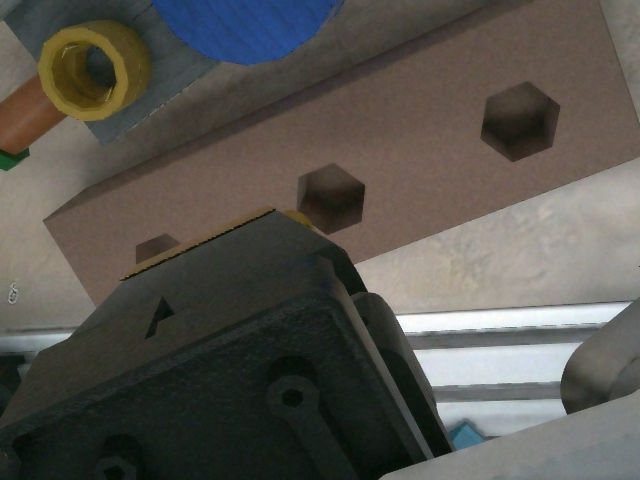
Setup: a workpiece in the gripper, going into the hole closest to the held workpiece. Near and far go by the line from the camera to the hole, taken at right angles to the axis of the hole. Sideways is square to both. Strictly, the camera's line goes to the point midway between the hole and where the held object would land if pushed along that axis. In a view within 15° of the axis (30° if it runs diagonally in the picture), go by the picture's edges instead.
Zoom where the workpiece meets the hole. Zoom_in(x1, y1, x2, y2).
zoom_in(210, 90, 420, 300)
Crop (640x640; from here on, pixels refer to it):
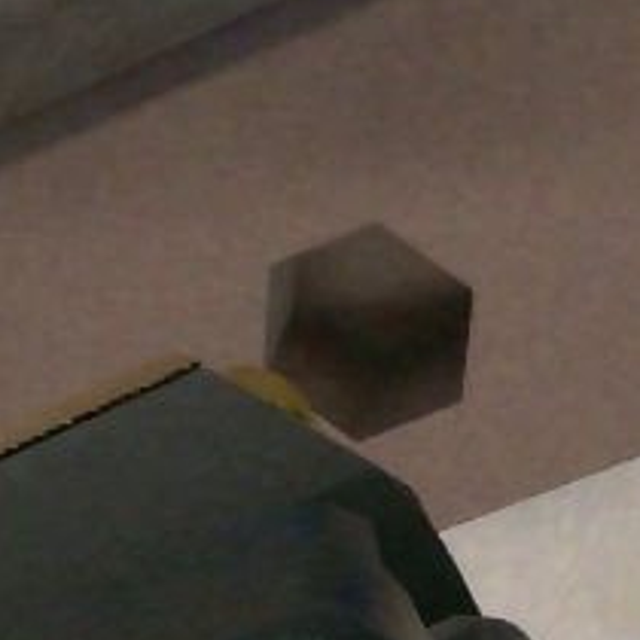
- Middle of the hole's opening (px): [366, 334]
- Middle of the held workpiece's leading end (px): [244, 423]
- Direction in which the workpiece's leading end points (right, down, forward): [0.01, -0.43, 0.90]
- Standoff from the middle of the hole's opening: 46 mm
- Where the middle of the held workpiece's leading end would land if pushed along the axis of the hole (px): [307, 286]

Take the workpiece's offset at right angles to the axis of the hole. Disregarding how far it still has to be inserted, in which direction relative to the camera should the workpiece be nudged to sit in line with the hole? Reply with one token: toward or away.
away

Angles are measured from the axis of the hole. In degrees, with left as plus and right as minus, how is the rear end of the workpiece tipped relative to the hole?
-7.6°

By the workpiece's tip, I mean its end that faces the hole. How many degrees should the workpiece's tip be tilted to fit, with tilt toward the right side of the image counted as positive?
7.6°
